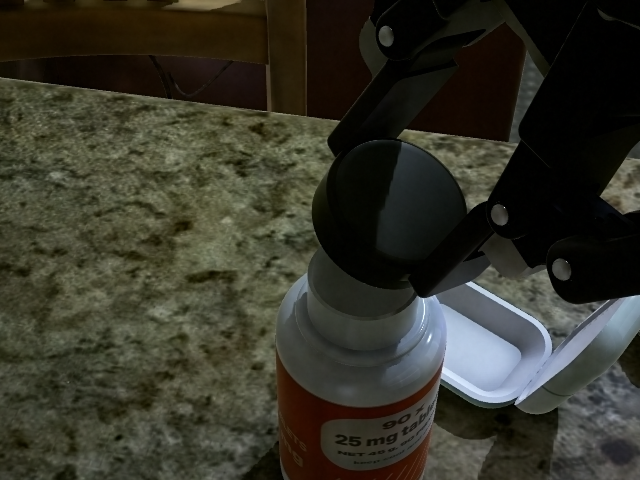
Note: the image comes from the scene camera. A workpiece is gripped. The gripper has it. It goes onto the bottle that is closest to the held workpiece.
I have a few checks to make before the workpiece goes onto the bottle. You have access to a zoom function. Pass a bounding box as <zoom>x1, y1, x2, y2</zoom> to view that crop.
<zoom>280, 180, 530, 430</zoom>
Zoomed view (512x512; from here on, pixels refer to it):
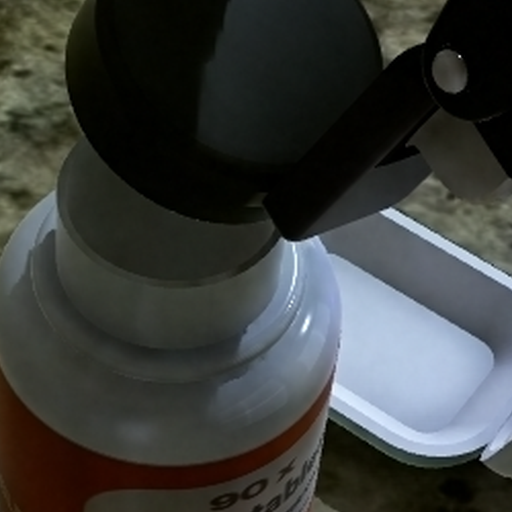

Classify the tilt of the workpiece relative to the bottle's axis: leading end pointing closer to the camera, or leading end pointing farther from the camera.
farther

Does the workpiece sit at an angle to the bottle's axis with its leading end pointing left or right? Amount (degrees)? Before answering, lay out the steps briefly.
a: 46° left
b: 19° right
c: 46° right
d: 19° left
Leading end at [205, 91]
10 mm back along its center line: [234, 54]
If it were straight, that would be at [209, 40]
The difference has a component of 25.8 px right
At about 7.74 px/mm, that's 25.8 / 7.74 = 3.3 mm
Its back end leans asin(3.3 / 10) = 19° that way, so its leading end points left
Answer: d

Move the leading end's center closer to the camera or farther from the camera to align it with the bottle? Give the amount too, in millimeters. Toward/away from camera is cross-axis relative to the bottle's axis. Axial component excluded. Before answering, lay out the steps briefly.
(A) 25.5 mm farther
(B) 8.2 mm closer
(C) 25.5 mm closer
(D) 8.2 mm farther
Leading end at [205, 91], bottle at [172, 193]
Gap along the axis ≈ 11.9 mm
Pushed straight on, it lands at [200, 149]
Its miss has a component of 46.4 px farther from the camera
Scale that way ≈ 5.64 px/mm
Offset = 46.4 / 5.64 = 8.2 mm
Answer: B

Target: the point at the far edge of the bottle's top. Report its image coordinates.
[179, 105]

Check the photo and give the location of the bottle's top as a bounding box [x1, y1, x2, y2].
[55, 105, 290, 288]

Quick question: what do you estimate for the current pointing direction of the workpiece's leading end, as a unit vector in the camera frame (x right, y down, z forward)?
[-0.33, 0.47, 0.82]

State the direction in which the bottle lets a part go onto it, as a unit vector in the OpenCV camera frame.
[-0.01, 0.66, 0.75]
